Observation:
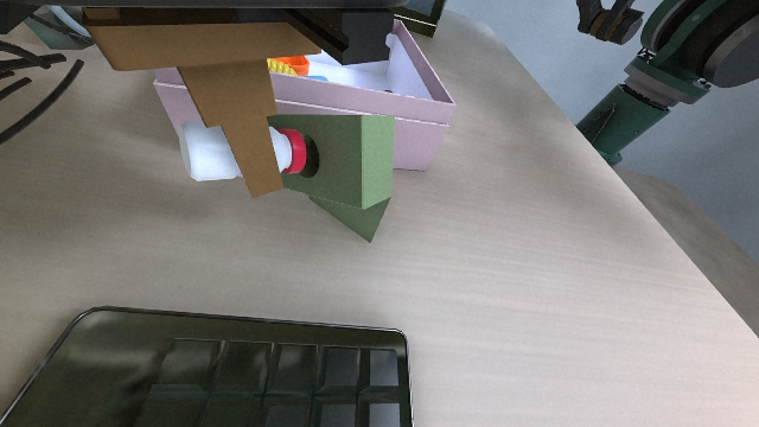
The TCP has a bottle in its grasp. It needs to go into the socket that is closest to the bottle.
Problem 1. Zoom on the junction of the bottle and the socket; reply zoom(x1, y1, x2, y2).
zoom(120, 30, 320, 230)
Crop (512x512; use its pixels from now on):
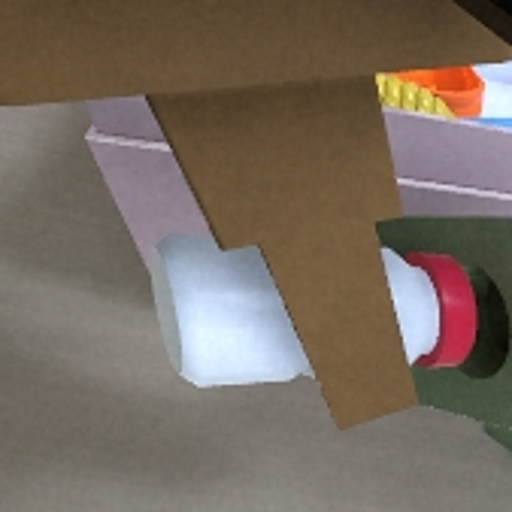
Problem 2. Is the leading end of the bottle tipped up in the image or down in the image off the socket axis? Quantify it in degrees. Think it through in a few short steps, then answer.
Leading end at (451, 311)
30 mm back along its center line: (276, 311)
If it were straight, that would be at (293, 329)
The difference has a component of 21.3 px up in the image
At about 6.7 px/mm, that's 21.3 / 6.7 = 3.2 mm
Its tail end leans asin(3.2 / 30) = 6° that way, so its leading end points down in the image
=> down, 6 degrees
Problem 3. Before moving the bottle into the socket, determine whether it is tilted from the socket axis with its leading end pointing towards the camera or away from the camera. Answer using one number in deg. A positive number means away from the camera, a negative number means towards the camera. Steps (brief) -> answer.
If it were straight, the bottle would be seen about 53° from end-on
It's seen about 63° from end-on
Its tail end leans 63 - 53 = 10° away from the camera, so its leading end points towards the camera
=> -10
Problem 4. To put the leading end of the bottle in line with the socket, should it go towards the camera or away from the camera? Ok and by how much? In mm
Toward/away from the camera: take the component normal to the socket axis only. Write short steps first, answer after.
Leading end at (451, 311), socket at (469, 322)
Gap along the axis ≈ 4.8 mm
Pushed straight in, it lands at (471, 309)
Its miss has a component of 4.6 px towards the camera
Scale that way ≈ 3.19 px/mm
Offset = 4.6 / 3.19 = 1.4 mm
=> away, 1.4 mm
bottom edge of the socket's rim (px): (481, 379)
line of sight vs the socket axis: 52 degrees
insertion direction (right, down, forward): [0.55, -0.30, 0.78]
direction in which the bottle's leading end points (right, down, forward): [0.70, -0.18, 0.69]
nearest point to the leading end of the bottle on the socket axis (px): (450, 324)
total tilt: 12 degrees
